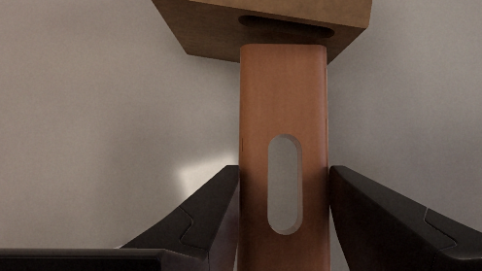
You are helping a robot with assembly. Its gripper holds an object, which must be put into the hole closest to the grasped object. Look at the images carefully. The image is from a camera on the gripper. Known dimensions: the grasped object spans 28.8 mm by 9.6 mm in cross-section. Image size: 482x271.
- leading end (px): (283, 49)
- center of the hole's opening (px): (285, 27)
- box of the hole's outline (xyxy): [238, 15, 334, 38]
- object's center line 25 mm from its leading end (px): (283, 122)
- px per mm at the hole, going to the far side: 1.1
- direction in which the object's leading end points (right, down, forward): [0.01, -0.99, 0.14]
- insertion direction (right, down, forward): [0.16, -0.99, 0.03]
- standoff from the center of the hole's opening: 4.0 mm
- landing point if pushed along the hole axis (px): (284, 37)
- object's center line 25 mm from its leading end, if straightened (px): (271, 122)
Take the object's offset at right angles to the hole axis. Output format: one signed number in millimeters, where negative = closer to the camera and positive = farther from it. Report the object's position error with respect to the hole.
10.4
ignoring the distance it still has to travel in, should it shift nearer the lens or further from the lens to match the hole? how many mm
nearer the lens, 10.4 mm
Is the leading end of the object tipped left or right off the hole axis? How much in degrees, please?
left, 9°
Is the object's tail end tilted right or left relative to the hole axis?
right
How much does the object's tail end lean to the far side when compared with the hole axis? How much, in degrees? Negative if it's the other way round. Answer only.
-6
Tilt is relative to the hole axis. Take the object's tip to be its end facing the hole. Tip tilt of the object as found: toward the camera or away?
As found, the tip is tilted 6° away from the camera.
